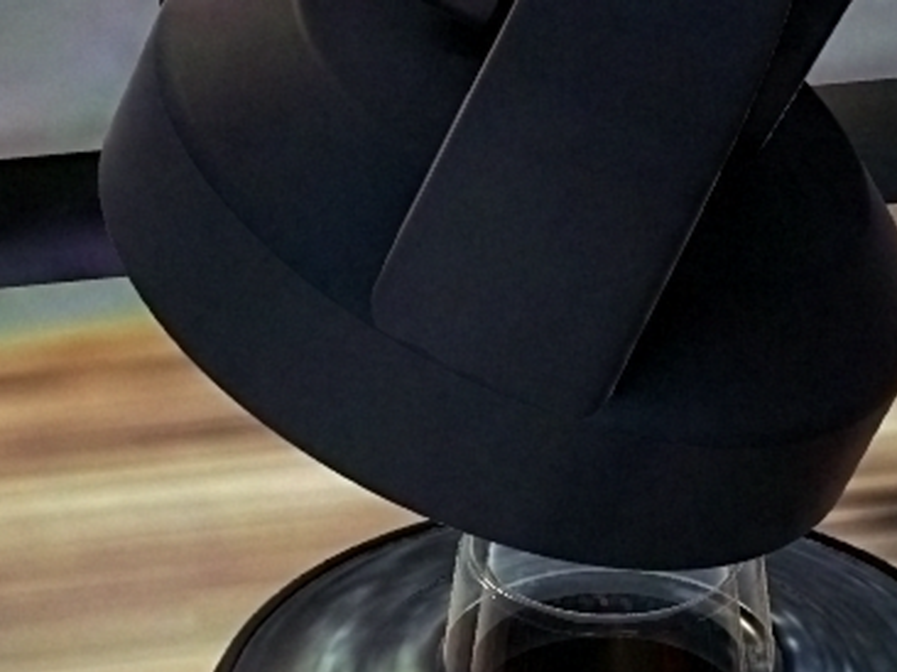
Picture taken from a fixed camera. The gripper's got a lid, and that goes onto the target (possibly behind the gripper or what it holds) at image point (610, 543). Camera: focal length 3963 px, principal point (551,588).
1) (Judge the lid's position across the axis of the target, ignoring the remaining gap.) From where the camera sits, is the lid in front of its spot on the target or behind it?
behind
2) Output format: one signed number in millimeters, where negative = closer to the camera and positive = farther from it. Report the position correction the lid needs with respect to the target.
-14.0
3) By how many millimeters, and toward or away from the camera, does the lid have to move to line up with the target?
14.0 mm toward the camera.
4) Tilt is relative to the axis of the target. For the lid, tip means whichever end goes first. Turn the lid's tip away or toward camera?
toward
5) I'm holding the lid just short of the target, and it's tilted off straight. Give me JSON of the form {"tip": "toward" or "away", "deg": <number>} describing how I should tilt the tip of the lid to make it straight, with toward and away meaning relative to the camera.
{"tip": "toward", "deg": 5.1}
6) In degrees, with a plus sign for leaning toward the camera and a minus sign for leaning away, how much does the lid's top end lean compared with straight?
+5.1°
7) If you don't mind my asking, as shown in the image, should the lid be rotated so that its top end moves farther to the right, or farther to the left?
Its top end should move 22.9° farther to the left.
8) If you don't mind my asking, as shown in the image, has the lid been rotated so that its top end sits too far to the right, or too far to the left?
Its top end sits 22.9° too far to the right.
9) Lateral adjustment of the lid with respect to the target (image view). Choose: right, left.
Right
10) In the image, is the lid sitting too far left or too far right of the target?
Left
